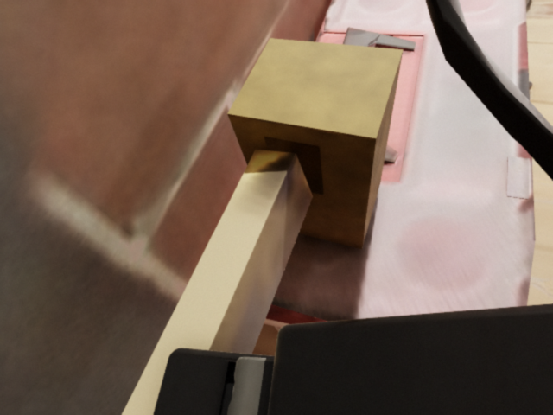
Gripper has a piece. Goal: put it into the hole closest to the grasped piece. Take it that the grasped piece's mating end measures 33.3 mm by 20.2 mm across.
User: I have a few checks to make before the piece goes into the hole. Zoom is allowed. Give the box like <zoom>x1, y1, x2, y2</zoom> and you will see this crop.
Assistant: <zoom>60, 95, 380, 415</zoom>
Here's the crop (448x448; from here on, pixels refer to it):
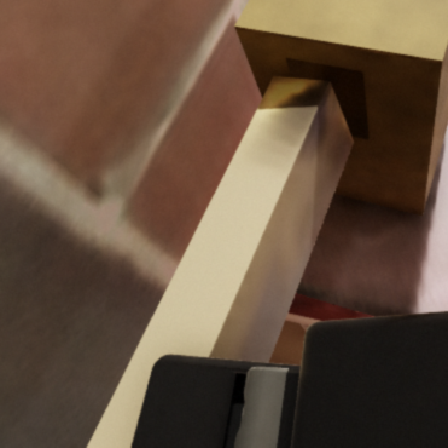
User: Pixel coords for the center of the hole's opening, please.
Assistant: [330, 102]
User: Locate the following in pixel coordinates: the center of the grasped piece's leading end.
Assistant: [316, 110]
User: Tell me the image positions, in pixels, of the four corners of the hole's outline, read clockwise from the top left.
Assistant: [285, 57], [363, 71], [369, 140], [304, 125]
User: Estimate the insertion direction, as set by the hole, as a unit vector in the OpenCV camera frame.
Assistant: [0.35, -0.84, 0.42]
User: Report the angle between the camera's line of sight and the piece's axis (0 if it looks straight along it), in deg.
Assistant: 59
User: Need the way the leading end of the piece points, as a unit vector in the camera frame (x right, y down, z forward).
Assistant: [0.36, -0.83, 0.43]
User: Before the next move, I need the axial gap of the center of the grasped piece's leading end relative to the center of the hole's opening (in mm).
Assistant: 3.4
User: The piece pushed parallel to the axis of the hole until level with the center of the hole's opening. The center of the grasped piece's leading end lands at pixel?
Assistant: [319, 102]
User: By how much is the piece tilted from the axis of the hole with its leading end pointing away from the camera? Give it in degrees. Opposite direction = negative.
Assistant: 0
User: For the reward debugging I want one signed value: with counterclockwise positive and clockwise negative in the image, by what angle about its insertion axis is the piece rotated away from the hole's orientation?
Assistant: 10°
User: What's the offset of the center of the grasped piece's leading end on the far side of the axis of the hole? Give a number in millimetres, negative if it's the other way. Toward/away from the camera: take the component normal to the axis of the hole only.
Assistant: 3.0
